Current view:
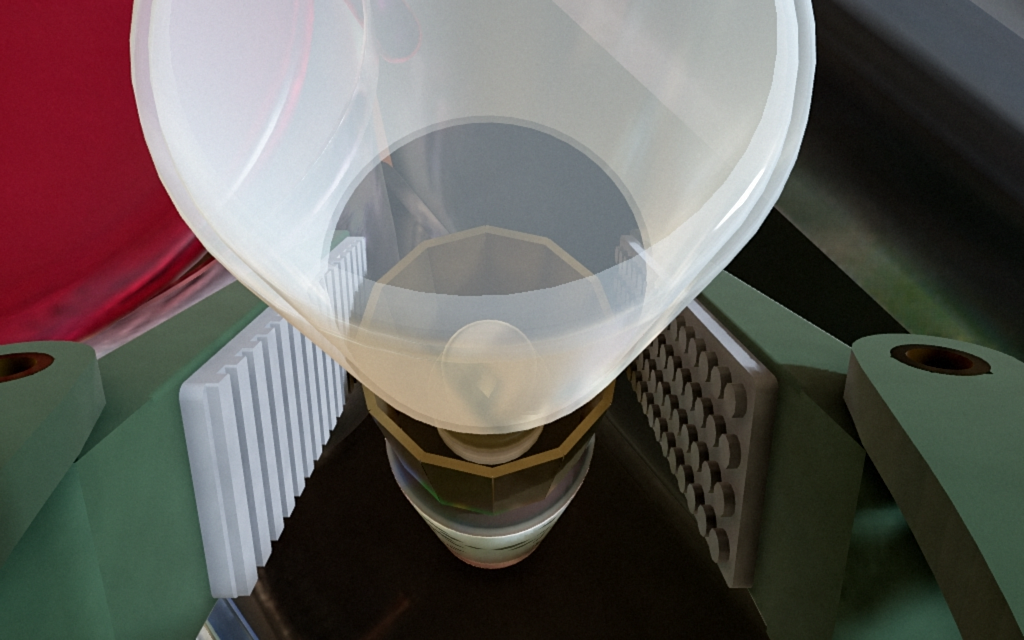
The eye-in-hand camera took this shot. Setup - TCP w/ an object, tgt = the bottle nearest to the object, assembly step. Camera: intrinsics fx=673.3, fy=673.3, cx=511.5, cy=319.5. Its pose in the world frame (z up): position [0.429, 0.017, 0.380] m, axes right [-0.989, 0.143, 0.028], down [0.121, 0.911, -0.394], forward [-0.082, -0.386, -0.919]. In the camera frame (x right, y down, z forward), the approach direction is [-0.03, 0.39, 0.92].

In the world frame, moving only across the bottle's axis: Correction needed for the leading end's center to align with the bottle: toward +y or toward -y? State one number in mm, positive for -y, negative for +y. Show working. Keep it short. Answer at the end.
Move to the right ≈ 0.0 mm, along [-0.99, 0.12, 0.00]
Move away from the viewer ≈ -7.3 mm, along [-0.12, -0.99, 0.00]
y: 0.0 × 0.12 + -7.3 × -0.99 = 7.2 mm
Answer: -7.2

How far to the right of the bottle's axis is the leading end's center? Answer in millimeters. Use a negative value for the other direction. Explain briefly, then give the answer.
Leading end at [487, 266], bottle at [489, 342]
Gap along the axis ≈ 11.1 mm
Pushed straight on, it lands at [488, 299]
Its miss has a component of 0.3 px to the left
Scale that way ≈ 6.46 px/mm
Offset = 0.3 / 6.46 = 0.0 mm
Answer: 0.0

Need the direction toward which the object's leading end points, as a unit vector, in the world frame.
[-0.03, -0.16, -0.99]

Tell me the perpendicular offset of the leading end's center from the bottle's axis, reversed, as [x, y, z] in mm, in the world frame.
[0.8, 7.2, 0.0]

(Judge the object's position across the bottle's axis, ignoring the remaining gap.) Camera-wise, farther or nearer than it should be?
Farther

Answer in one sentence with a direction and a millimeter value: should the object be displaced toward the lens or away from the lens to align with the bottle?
It should be displaced 7.3 mm toward the lens.

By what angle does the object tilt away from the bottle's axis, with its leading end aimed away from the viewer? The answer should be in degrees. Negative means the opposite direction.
10

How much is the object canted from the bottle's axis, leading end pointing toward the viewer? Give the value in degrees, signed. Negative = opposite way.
-10

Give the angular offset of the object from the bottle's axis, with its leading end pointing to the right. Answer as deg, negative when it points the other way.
1

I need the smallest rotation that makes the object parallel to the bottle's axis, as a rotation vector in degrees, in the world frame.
[9, -2, 0]

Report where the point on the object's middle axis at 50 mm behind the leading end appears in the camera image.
[478, 40]

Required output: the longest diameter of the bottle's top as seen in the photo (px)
265 px

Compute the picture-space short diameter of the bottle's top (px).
247 px

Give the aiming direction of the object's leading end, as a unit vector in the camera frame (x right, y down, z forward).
[-0.02, 0.24, 0.97]

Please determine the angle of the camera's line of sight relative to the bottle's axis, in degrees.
21 degrees

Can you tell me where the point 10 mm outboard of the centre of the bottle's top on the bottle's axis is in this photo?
[488, 316]

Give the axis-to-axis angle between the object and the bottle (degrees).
10 degrees
